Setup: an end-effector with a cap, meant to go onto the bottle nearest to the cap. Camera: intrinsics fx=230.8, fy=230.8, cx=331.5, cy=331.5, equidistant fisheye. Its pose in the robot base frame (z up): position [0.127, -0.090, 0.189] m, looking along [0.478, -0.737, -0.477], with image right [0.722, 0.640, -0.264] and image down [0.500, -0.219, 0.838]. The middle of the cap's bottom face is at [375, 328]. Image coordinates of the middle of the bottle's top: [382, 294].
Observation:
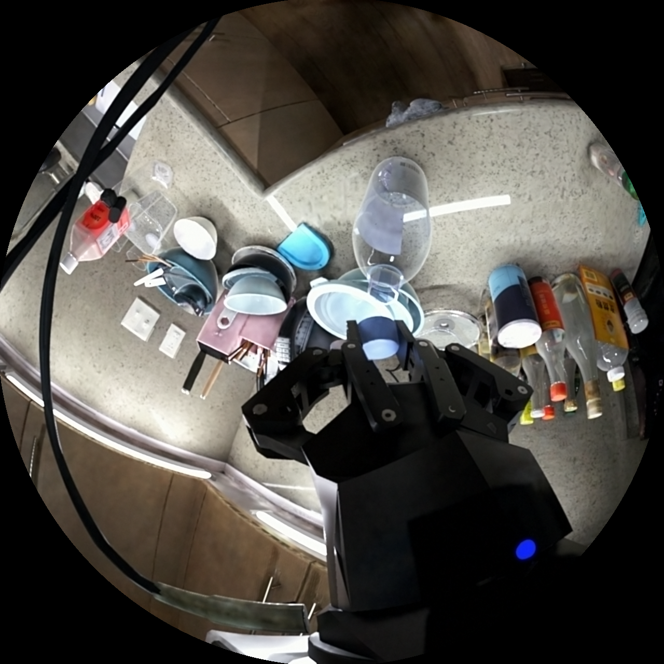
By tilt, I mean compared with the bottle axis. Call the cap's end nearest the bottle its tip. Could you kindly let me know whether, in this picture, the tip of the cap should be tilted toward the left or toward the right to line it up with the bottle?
The tip should be tilted toward the right.
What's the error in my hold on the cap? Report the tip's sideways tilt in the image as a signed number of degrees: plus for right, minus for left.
-16°
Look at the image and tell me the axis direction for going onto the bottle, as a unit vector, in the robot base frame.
[0.00, 0.00, -1.00]
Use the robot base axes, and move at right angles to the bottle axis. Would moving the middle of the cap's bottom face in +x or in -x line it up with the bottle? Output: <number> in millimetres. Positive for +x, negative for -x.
-5.6
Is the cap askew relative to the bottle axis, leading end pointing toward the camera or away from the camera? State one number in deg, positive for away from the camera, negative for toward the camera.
3
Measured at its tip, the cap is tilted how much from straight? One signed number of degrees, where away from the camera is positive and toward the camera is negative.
+3°
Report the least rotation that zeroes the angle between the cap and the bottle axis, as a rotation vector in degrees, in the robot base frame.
[13, -9, 0]
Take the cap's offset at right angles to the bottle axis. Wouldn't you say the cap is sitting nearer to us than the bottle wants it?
No
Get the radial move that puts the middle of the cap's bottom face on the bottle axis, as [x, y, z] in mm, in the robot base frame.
[-5.6, 5.9, 0.0]
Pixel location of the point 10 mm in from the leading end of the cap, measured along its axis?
[377, 339]
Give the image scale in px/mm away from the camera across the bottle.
0.8
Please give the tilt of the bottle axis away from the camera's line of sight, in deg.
49 degrees
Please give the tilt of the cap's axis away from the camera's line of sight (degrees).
56 degrees
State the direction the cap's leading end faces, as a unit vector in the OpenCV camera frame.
[0.00, -0.83, 0.56]
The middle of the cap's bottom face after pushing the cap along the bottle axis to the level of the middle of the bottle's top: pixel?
[381, 301]
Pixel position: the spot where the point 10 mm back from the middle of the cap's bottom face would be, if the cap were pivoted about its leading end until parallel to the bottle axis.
[373, 339]
